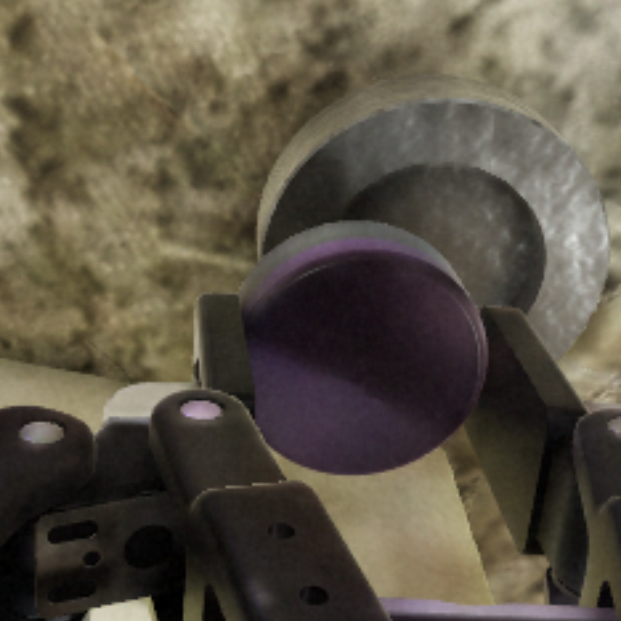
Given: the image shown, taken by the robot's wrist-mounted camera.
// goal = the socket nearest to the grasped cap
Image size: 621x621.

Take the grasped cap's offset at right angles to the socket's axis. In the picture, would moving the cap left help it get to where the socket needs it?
No
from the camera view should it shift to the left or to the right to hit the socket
to the right
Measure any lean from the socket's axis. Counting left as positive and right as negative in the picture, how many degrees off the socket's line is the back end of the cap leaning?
-4°
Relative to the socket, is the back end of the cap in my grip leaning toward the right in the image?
Yes
